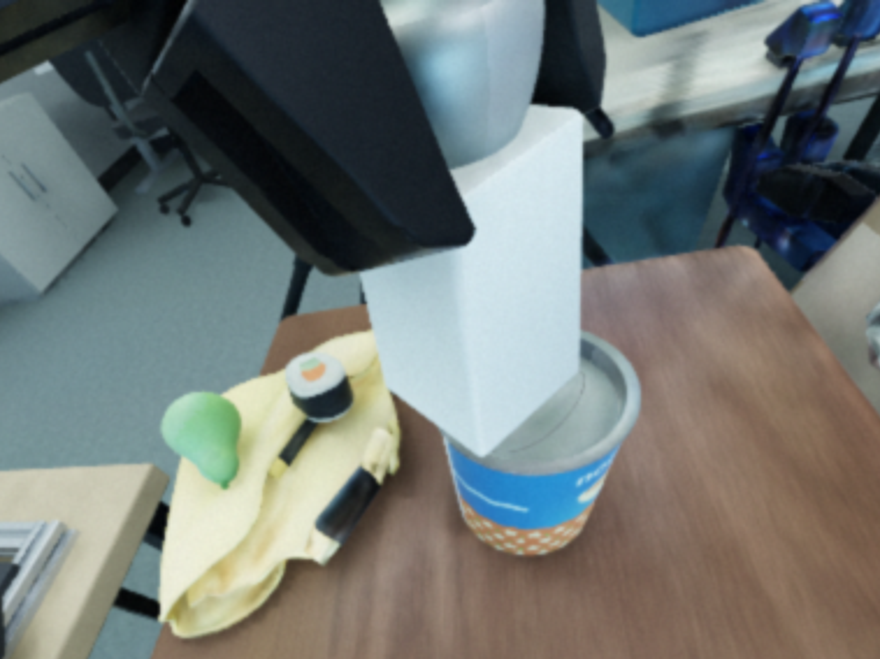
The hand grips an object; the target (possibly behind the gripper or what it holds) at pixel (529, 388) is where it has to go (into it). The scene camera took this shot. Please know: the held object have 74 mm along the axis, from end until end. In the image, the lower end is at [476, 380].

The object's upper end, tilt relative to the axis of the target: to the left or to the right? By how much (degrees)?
0 degrees
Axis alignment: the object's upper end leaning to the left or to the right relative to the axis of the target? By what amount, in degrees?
0 degrees
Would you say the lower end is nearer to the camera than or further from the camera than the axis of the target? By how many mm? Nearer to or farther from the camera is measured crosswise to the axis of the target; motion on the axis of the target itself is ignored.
22.0 mm nearer
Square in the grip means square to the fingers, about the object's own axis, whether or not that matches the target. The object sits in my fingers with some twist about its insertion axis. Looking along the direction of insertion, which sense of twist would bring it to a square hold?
Counterclockwise
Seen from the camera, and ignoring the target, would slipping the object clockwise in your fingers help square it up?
No
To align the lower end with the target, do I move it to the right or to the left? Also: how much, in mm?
14.8 mm right
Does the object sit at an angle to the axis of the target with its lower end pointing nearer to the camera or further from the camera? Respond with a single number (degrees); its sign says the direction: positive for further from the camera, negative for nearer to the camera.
0
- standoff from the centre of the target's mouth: 29.5 mm
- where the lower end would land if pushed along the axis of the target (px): [483, 443]
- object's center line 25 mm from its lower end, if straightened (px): [467, 300]
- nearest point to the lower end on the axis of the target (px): [531, 318]
